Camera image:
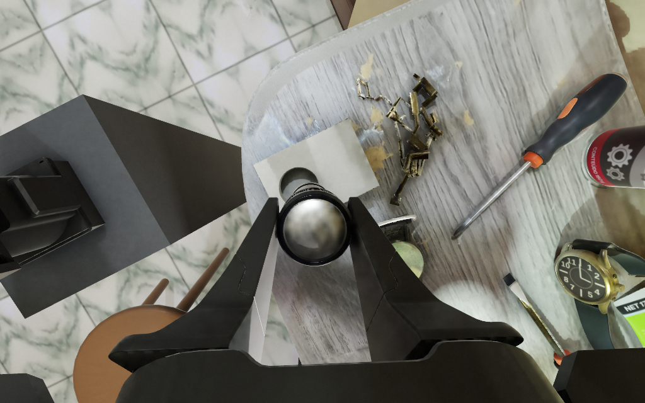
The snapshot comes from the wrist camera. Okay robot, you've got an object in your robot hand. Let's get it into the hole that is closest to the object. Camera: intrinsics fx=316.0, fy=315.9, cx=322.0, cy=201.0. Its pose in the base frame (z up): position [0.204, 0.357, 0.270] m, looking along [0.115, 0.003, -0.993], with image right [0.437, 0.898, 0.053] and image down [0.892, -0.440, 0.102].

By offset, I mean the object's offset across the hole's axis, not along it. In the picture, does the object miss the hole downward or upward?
It misses downward in the picture.

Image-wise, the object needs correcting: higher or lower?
Higher

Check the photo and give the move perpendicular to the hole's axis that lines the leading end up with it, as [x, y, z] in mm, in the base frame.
[-12.3, -3.2, 0.0]
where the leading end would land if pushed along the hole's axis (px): [310, 200]

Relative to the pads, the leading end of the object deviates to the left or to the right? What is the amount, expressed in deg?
right, 1°
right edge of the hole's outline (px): [319, 187]
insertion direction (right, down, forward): [-0.05, -0.10, 0.99]

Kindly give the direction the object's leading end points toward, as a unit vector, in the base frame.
[-0.01, 0.00, -1.00]
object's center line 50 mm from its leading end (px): [312, 210]

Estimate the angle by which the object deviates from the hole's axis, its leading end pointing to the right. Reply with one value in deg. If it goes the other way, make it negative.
0

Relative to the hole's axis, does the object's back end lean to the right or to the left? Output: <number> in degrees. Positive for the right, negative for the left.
0

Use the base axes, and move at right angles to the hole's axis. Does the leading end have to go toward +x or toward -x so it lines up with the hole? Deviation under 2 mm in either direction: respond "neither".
-x
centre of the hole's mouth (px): [299, 187]

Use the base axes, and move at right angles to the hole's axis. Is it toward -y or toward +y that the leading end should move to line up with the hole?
-y
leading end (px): [310, 201]

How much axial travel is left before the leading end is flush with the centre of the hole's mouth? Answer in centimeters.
Can't tell exactly when looking along the axis: roughly 0 to 1.9 cm. A side view would settle it.
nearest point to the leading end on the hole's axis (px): [299, 187]
